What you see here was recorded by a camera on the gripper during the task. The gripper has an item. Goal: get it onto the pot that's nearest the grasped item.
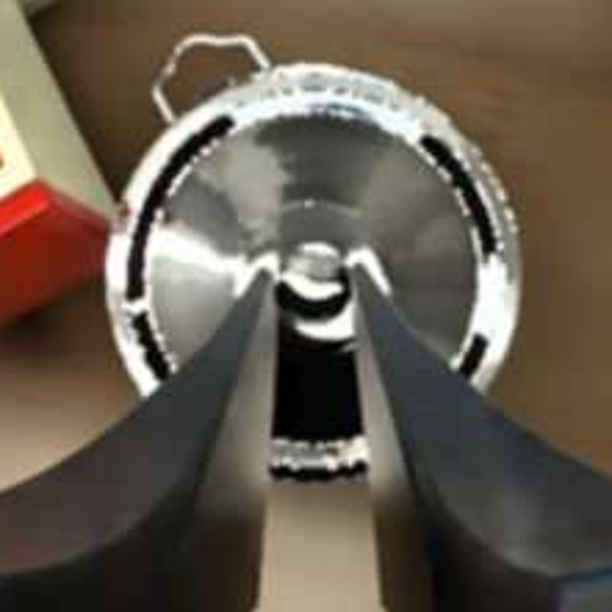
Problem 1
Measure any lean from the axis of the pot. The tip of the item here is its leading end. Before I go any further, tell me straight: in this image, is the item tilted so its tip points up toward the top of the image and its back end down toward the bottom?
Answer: Yes

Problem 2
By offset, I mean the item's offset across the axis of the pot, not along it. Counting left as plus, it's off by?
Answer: -2 mm

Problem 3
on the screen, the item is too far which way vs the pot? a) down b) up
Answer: a
